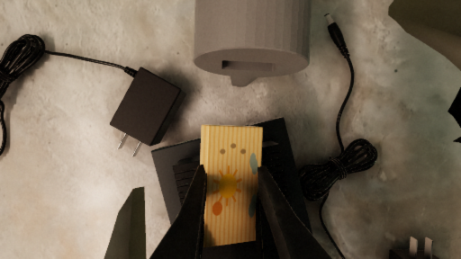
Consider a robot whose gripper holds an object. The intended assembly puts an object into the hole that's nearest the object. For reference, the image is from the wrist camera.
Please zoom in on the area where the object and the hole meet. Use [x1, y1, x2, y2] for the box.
[110, 0, 360, 250]
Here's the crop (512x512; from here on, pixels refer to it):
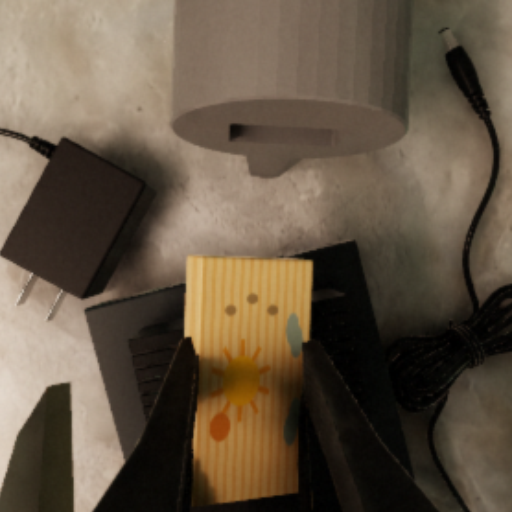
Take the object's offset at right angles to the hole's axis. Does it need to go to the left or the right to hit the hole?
right
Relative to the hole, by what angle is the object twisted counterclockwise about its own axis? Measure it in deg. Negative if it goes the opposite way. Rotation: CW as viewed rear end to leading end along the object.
-16
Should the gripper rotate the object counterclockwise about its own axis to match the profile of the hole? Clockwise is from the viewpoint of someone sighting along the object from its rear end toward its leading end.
yes
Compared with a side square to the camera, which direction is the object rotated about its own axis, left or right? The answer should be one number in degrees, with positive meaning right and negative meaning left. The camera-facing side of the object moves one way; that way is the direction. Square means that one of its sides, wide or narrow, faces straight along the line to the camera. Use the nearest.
19
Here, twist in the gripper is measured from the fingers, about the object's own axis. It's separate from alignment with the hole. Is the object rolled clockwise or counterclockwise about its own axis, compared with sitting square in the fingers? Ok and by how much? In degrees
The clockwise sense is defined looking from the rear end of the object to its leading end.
clockwise, 14 degrees
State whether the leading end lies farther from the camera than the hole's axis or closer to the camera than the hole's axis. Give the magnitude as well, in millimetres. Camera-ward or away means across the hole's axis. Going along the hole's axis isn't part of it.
closer, 4 mm
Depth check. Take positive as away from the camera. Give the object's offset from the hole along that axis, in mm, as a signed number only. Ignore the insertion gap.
-4
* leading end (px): (248, 257)
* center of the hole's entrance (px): (286, 136)
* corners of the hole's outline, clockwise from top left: (229, 123), (352, 130), (334, 146), (229, 141)
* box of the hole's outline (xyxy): [229, 123, 352, 146]
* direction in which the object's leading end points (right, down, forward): [0.04, -1.00, -0.03]
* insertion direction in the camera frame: [0.04, -1.00, -0.03]
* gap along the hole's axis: 32 mm
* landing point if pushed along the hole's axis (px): (253, 130)
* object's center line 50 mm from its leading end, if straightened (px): (240, 452)
